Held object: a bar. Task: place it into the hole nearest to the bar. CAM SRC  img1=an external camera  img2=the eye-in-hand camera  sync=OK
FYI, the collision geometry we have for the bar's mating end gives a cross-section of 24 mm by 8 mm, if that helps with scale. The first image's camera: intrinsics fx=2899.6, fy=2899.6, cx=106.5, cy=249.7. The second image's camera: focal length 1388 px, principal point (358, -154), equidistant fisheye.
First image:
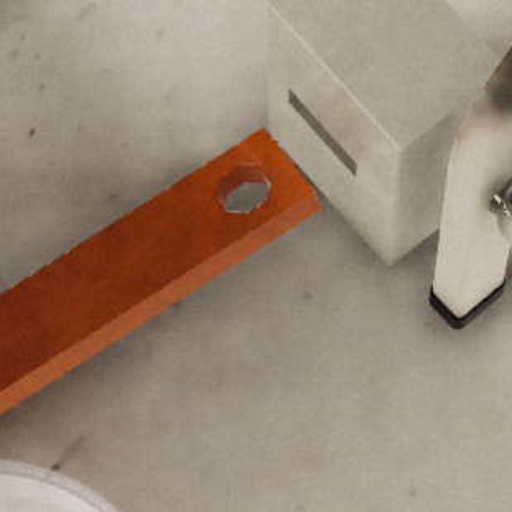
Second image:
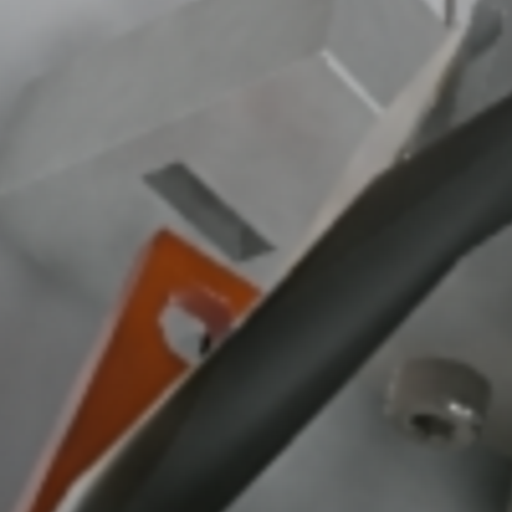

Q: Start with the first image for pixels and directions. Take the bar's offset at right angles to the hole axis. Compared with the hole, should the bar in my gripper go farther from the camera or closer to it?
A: It should go farther from the camera.
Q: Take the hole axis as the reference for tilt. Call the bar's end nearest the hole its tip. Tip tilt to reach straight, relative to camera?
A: 5° away from the camera.
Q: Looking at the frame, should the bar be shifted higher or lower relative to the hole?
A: Higher
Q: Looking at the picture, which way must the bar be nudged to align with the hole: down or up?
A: Up
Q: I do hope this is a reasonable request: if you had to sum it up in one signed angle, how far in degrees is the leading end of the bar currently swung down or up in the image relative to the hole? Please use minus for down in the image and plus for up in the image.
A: -5°
